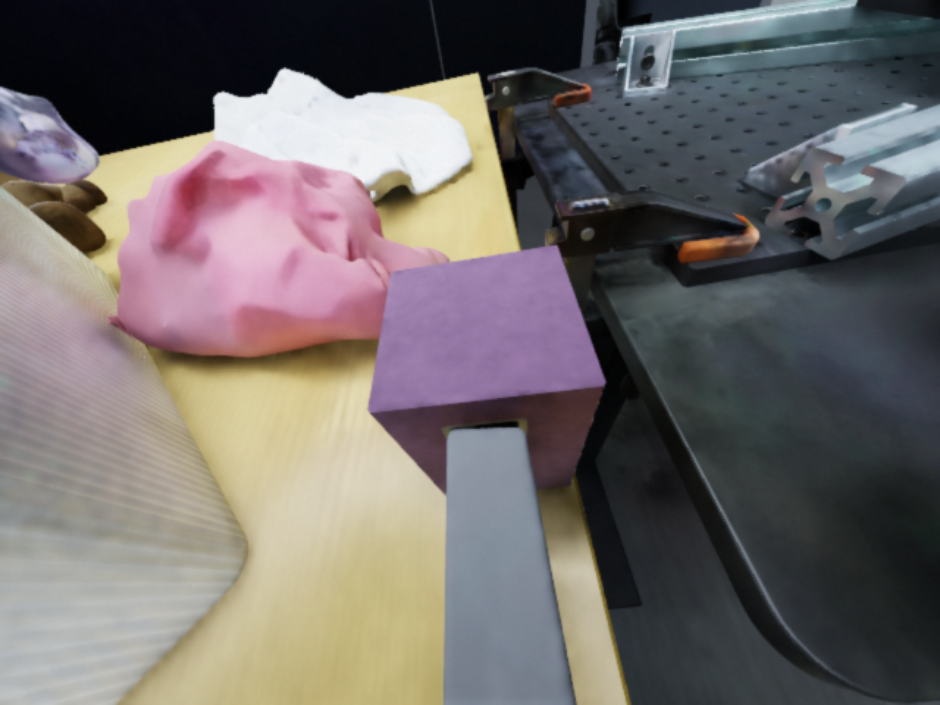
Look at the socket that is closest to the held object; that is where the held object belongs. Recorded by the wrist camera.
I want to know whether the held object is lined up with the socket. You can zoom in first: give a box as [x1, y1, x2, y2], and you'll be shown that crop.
[180, 175, 710, 705]
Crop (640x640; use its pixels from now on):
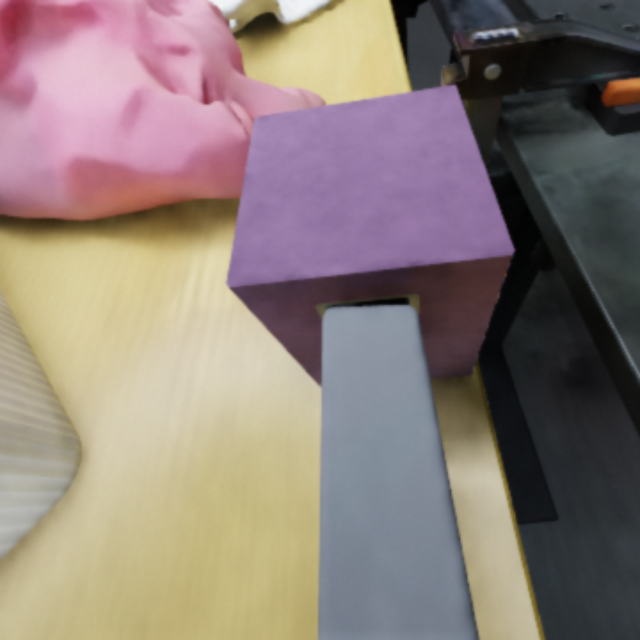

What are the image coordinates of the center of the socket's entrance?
(368, 309)

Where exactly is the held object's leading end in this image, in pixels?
(368, 314)

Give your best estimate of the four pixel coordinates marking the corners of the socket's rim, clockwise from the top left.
(324, 305), (408, 296), (410, 313), (332, 321)

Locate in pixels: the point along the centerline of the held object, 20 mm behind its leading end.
(378, 437)

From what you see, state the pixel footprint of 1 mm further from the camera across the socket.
1.9

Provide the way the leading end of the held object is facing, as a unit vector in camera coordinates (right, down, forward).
[-0.03, -0.68, 0.73]

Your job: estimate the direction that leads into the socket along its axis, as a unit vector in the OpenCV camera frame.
[-0.04, -0.79, 0.61]

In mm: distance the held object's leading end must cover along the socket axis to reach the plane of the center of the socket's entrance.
6 mm

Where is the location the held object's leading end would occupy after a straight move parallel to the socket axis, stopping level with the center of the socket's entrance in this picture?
(366, 285)

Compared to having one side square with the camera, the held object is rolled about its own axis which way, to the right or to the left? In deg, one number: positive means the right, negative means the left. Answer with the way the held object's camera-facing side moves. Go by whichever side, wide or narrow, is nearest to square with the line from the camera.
-3

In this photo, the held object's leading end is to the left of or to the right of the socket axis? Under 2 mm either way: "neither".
neither

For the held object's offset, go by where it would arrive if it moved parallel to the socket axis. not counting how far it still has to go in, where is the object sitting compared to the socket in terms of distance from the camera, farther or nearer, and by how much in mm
nearer, 11 mm

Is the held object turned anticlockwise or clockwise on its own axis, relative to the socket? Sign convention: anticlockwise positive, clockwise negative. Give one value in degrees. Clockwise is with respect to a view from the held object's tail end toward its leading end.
-2

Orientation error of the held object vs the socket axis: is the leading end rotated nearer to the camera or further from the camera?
further

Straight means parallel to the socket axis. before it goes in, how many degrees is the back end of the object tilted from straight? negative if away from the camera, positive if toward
+10°

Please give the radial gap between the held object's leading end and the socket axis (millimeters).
11
